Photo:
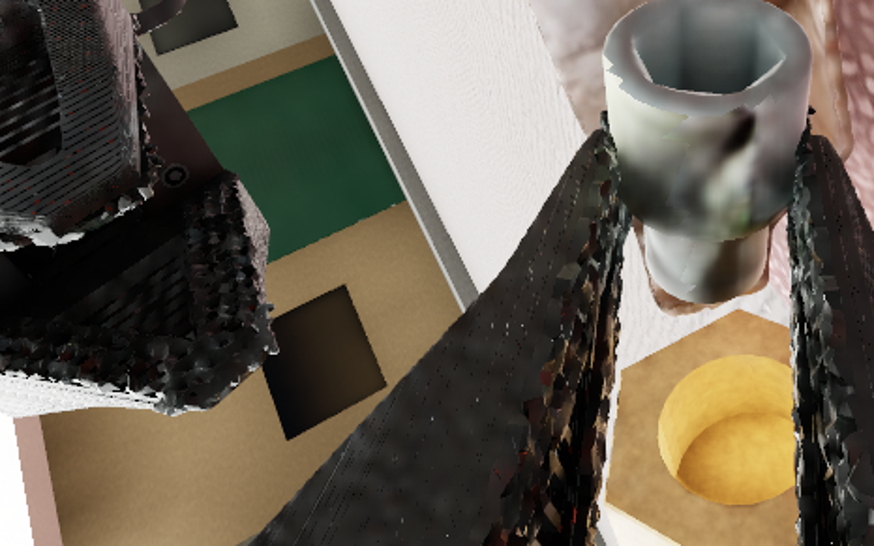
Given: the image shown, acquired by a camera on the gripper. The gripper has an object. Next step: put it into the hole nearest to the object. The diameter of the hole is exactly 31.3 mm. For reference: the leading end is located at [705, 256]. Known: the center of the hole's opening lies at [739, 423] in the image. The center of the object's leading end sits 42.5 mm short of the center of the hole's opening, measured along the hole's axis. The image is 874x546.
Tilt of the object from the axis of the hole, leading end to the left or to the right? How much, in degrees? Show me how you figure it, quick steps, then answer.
Leading end at [705, 256]
30 mm back along its center line: [707, 118]
If it were straight, that would be at [675, 106]
The difference has a component of 28.1 px to the right
At about 7.12 px/mm, that's 28.1 / 7.12 = 3.9 mm
Its rear end leans asin(3.9 / 30) = 7° that way, so its leading end points to the left
Answer: Left, 7 deg
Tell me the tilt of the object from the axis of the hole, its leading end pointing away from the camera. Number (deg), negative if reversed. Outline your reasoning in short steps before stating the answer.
If it were straight, the object would be seen about 45° from end-on
It's seen about 39° from end-on
Its rear end leans 45 - 39 = 6° nearer to the camera, so its leading end points further from the camera
Answer: 6
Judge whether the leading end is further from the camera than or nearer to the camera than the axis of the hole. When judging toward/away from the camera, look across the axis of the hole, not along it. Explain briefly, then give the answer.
Leading end at [705, 256], hole at [739, 423]
Gap along the axis ≈ 42.5 mm
Pushed straight in, it lands at [737, 413]
Its miss has a component of 10.7 px further from the camera
Scale that way ≈ 4.65 px/mm
Offset = 10.7 / 4.65 = 2.3 mm
Answer: Further
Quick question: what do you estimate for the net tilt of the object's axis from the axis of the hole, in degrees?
10 deg
